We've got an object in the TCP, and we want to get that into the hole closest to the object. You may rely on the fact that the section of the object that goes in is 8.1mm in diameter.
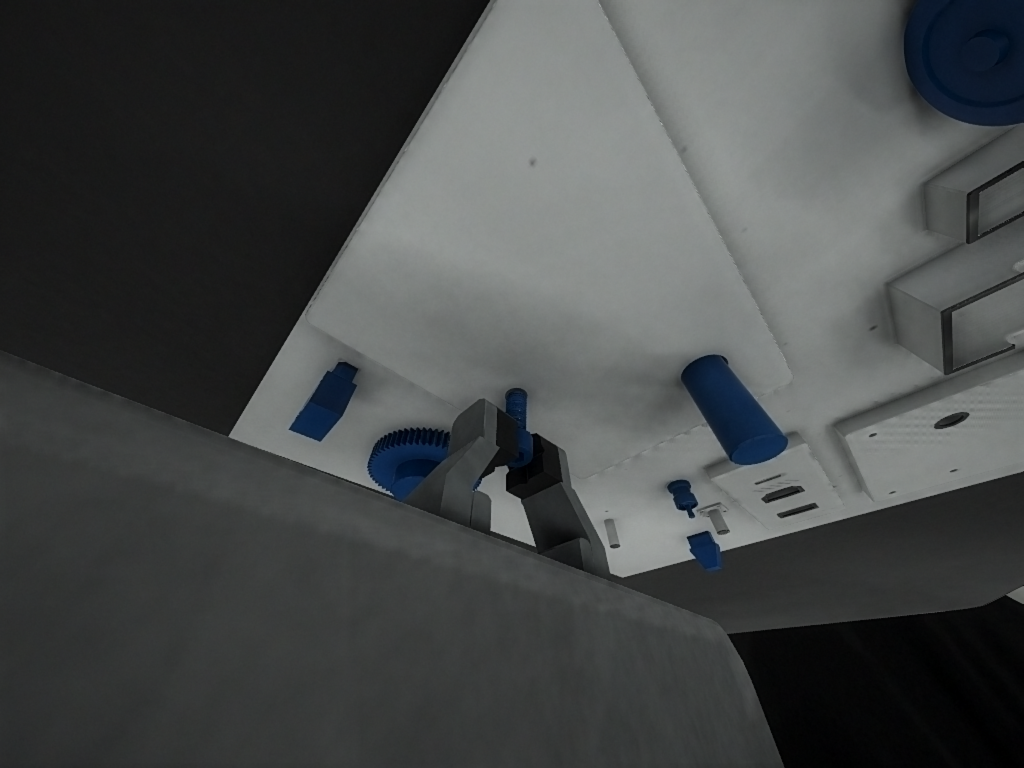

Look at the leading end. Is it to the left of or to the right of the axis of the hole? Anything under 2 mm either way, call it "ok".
ok
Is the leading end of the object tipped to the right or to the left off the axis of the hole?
Right
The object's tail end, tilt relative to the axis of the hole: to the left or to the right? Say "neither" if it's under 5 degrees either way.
neither
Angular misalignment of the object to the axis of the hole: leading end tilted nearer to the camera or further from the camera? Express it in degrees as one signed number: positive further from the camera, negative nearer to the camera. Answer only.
0.9
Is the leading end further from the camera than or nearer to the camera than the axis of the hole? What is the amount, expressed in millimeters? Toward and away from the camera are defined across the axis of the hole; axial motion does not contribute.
0.0 mm
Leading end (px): (516, 397)
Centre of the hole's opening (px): (516, 396)
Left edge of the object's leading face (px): (506, 397)
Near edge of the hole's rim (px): (515, 388)
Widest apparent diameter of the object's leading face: 20 px
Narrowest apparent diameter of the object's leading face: 14 px
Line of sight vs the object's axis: 45.5 degrees
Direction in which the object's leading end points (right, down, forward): [0.04, -0.68, 0.73]
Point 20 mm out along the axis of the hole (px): (517, 435)
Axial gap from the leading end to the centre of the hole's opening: 0.9 mm
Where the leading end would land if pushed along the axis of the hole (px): (516, 396)
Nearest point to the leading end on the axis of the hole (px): (516, 397)
